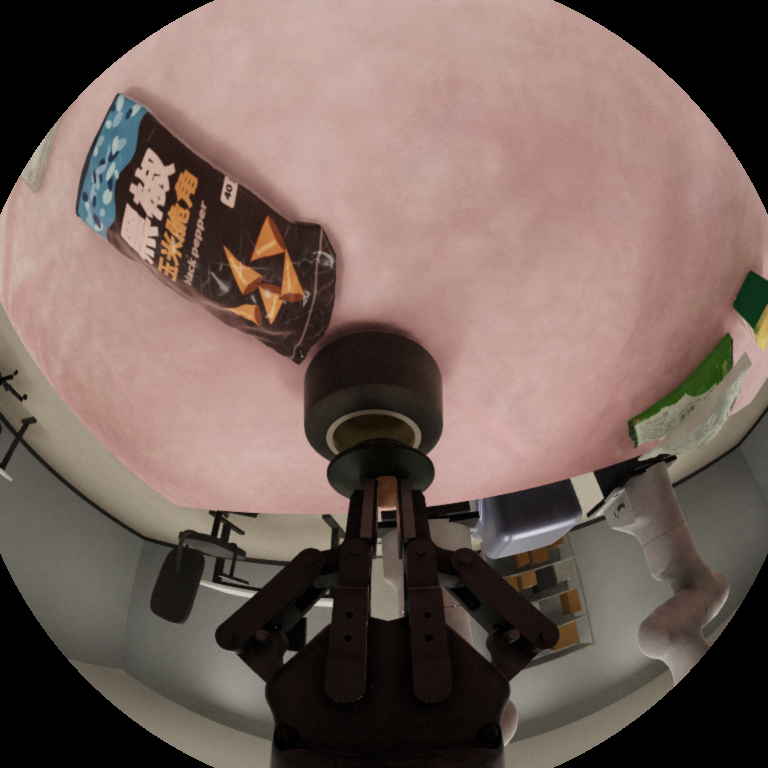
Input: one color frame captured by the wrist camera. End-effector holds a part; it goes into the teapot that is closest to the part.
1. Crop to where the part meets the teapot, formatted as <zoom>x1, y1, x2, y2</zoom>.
<zoom>260, 350, 460, 550</zoom>
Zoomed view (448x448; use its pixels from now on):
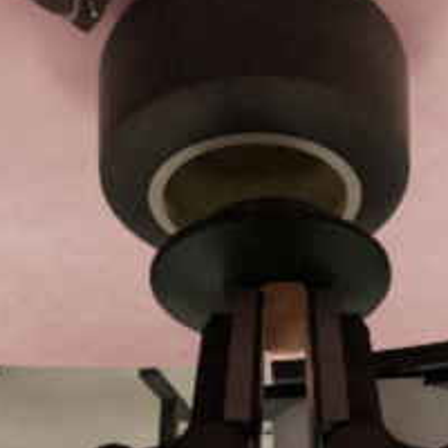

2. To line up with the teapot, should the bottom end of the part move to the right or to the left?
left

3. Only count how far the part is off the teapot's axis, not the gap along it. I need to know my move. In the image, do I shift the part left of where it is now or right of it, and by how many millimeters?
Left of it, 3.7 mm

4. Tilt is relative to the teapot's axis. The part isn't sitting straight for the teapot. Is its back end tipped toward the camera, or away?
Toward

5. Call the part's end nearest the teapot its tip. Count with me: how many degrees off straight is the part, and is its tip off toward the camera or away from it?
4.7 degrees, away from the camera.

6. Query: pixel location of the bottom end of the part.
(270, 248)

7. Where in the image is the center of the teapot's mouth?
(255, 204)

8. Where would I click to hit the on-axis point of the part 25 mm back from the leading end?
(271, 331)

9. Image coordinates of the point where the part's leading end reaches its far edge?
(270, 291)

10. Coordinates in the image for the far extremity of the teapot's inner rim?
(256, 253)

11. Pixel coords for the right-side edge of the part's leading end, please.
(350, 246)

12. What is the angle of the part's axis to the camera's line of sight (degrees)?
53.4 deg

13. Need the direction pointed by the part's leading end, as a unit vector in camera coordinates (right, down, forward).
[-0.02, -0.62, 0.79]

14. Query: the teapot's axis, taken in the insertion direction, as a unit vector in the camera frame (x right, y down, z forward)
[-0.03, -0.68, 0.73]

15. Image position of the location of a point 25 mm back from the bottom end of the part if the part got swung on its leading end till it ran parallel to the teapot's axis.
(272, 335)

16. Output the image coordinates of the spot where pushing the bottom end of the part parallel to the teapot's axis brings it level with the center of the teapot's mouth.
(268, 206)
